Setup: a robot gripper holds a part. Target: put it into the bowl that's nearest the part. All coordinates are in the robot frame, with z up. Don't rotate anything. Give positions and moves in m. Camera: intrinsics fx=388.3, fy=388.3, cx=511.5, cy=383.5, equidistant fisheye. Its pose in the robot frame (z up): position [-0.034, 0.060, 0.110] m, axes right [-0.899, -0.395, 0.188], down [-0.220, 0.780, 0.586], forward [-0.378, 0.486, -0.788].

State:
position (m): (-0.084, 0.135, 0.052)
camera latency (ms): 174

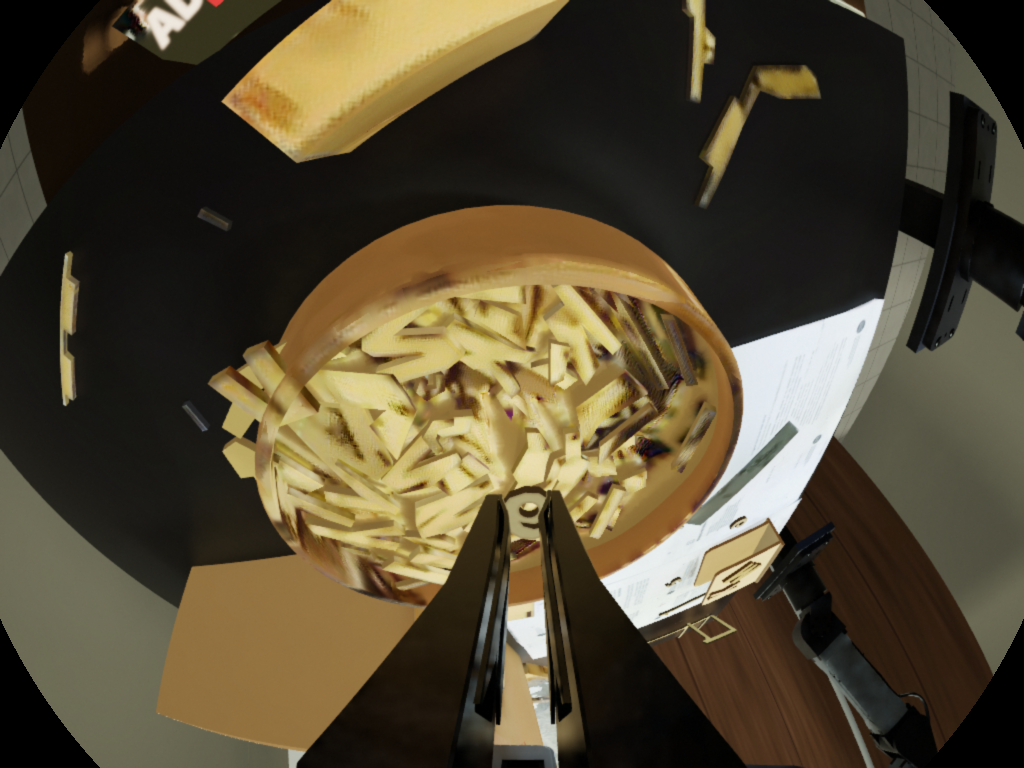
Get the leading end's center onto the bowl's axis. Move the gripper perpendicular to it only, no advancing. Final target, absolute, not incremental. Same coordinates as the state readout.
(-0.088, 0.146, 0.052)

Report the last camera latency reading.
174 ms

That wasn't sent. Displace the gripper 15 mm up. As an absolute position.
(-0.084, 0.135, 0.067)
